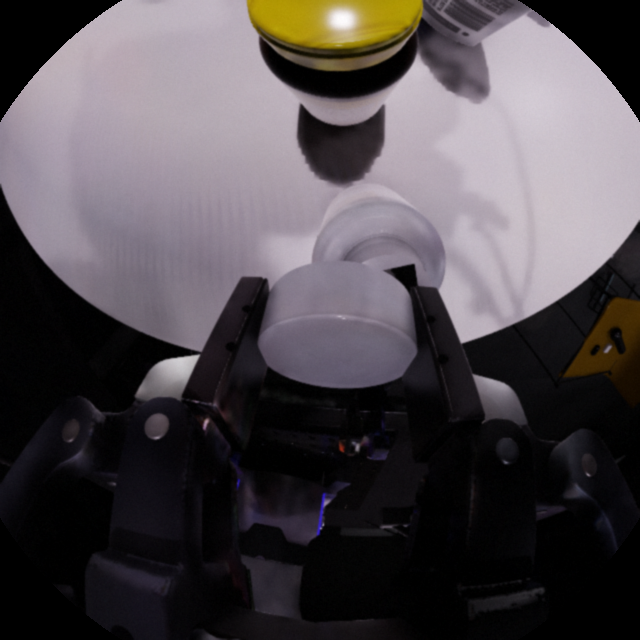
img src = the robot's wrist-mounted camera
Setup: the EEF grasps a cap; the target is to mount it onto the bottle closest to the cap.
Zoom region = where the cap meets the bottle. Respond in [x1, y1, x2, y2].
[170, 90, 510, 430]
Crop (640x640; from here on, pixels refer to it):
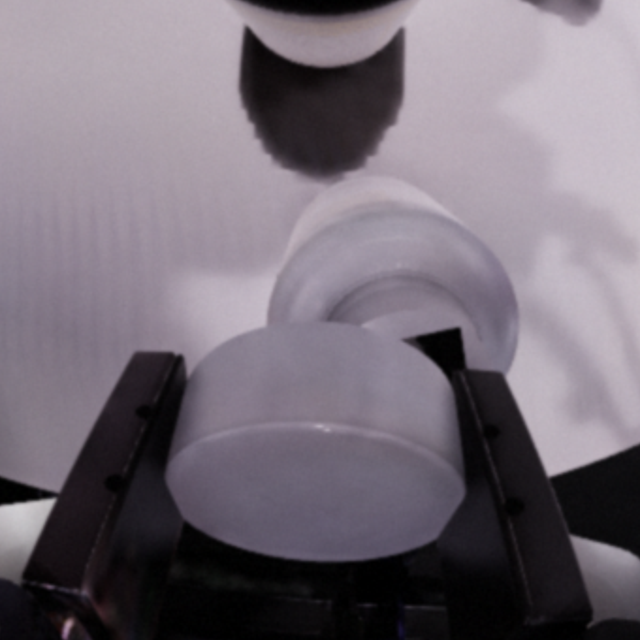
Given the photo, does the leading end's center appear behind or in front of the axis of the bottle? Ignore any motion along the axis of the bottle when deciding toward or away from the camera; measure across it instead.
in front
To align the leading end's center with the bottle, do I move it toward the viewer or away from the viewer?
away
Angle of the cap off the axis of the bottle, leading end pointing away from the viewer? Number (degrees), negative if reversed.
-20
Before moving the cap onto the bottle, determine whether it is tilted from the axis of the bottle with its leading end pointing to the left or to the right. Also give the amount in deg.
4 deg right
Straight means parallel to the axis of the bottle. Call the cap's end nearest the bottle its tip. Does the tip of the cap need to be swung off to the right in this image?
No.
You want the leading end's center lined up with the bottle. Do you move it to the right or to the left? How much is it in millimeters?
14.6 mm right
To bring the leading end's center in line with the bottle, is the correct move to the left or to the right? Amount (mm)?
14.6 mm right
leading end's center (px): [319, 421]
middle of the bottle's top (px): [410, 393]
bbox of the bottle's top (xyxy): [321, 310, 495, 462]
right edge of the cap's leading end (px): [456, 415]
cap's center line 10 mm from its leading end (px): [315, 483]
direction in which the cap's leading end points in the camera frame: [0.09, -0.83, 0.55]
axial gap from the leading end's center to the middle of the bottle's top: 14.5 mm
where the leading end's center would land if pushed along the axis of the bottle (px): [321, 372]
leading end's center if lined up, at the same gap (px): [421, 444]
